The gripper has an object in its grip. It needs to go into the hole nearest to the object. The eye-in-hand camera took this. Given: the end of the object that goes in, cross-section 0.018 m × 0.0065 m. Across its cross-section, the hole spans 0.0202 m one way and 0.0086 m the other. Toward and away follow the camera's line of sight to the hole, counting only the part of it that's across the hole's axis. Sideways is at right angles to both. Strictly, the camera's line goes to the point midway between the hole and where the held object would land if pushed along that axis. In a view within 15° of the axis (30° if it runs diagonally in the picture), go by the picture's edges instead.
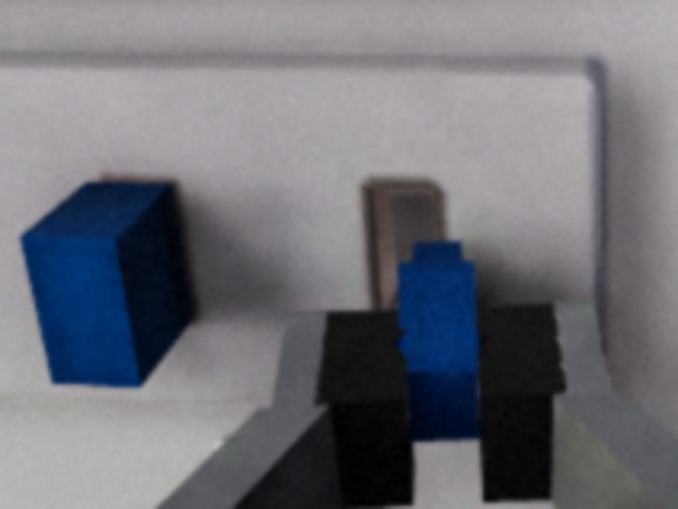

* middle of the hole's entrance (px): [406, 257]
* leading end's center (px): [441, 300]
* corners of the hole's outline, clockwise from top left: [368, 187], [433, 188], [441, 324], [380, 322]
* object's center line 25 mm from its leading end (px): [441, 405]
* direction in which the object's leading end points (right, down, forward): [-0.07, -0.38, 0.92]
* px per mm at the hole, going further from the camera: 6.6
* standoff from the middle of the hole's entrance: 2.1 mm
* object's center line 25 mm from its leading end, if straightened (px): [403, 405]
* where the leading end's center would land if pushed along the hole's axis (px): [443, 293]
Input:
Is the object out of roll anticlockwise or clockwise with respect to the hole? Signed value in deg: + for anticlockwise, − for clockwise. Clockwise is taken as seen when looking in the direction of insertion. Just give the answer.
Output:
0
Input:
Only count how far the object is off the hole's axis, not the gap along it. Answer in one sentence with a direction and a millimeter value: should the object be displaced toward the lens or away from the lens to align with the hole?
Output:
It should be displaced 3.0 mm toward the lens.
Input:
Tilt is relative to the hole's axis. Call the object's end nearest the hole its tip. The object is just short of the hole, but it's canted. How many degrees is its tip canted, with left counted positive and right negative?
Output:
+9°
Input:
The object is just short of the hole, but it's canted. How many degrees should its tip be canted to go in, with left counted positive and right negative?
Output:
-9°
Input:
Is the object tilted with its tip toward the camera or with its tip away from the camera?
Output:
It's tilted 4° with its tip away from the camera.
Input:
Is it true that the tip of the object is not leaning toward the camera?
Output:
Yes
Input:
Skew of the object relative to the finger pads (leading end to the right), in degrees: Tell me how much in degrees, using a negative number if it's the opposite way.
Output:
0
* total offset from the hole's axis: 7.2 mm
